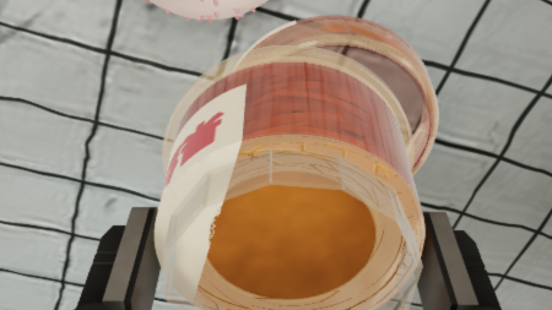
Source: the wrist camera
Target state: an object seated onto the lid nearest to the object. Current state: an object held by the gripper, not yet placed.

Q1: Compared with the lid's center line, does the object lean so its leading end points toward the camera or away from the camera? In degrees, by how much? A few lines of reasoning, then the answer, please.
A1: Leading end at x=288, y=153
50 mm back along its center line: x=290, y=258
If it were straight, that would be at x=291, y=264
The difference has a component of 5.7 px toward the camera
At about 2.48 px/mm, that's 5.7 / 2.48 = 2.3 mm
Its tail end leans asin(2.3 / 50) = 3° that way, so its leading end points away from the camera
So: away, 3 deg
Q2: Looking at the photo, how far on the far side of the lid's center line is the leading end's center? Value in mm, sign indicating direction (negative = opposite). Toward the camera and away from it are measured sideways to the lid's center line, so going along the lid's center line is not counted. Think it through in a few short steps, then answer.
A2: Leading end at x=288, y=153, lid at x=331, y=133
Gap along the axis ≈ 4.4 mm
Pushed straight on, it lands at x=288, y=145
Its miss has a component of 8.2 px away from the camera
Scale that way ≈ 2.3 px/mm
Offset = 8.2 / 2.3 = 3.6 mm
So: 3.6
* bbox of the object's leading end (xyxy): [166, 43, 409, 241]
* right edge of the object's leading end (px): x=409, y=143
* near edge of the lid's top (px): x=326, y=37
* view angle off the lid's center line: 37 deg
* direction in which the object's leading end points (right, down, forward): [-0.02, -0.54, 0.84]
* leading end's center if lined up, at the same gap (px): x=332, y=141
